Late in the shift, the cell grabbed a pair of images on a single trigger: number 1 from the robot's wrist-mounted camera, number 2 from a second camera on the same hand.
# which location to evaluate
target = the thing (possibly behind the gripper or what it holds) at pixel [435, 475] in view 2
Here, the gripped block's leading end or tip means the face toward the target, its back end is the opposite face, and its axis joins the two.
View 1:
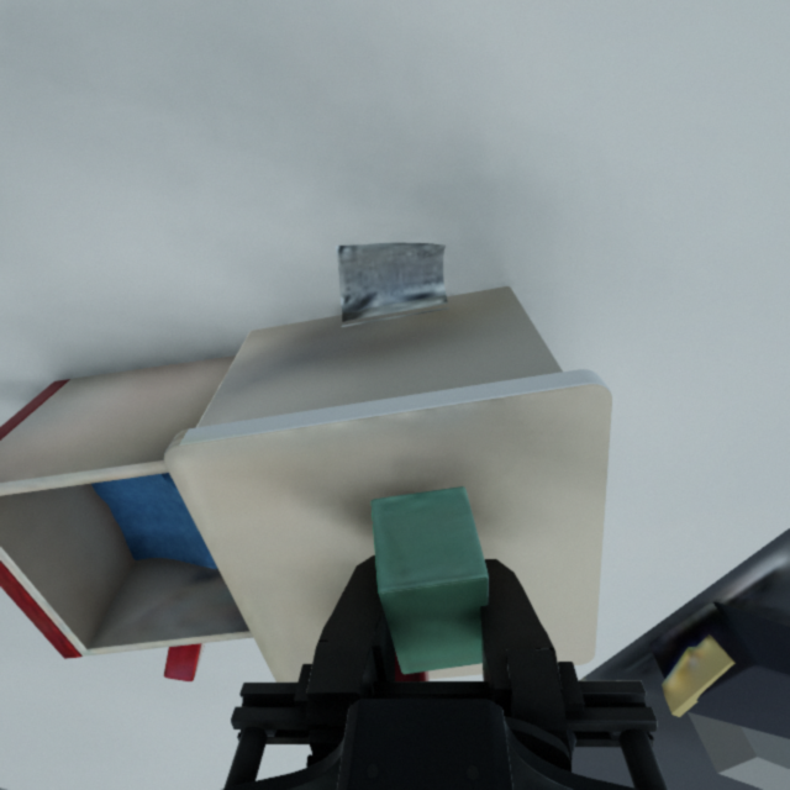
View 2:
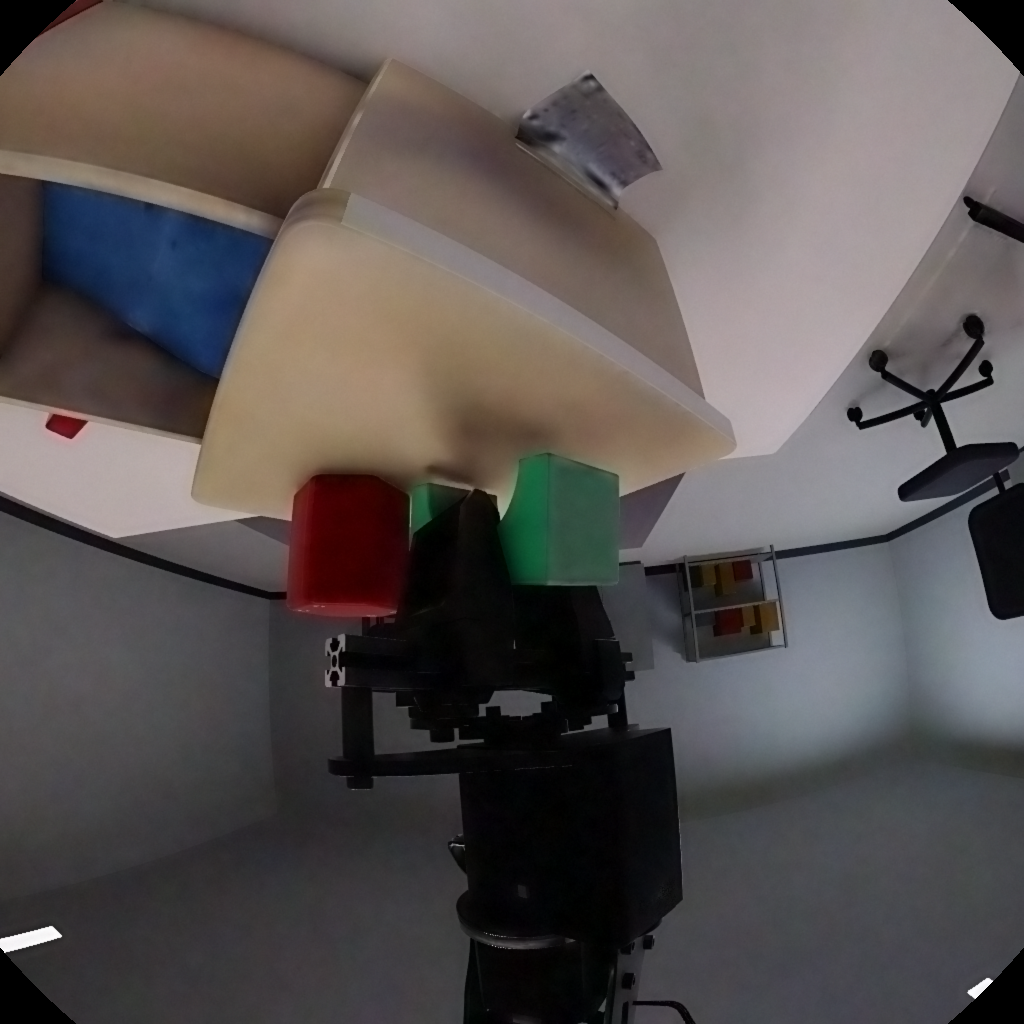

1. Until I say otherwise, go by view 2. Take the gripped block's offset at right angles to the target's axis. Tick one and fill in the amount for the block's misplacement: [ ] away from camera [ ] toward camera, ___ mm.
Toward camera, 17 mm
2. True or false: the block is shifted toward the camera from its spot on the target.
True
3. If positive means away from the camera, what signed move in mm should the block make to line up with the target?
+17 mm
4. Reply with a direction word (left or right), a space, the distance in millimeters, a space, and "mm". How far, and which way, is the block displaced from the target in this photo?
right 22 mm
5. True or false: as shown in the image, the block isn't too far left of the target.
True
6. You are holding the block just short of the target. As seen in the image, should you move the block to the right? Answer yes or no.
No
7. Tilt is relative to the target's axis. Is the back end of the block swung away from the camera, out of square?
Yes
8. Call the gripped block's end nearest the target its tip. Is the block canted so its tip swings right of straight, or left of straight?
Right
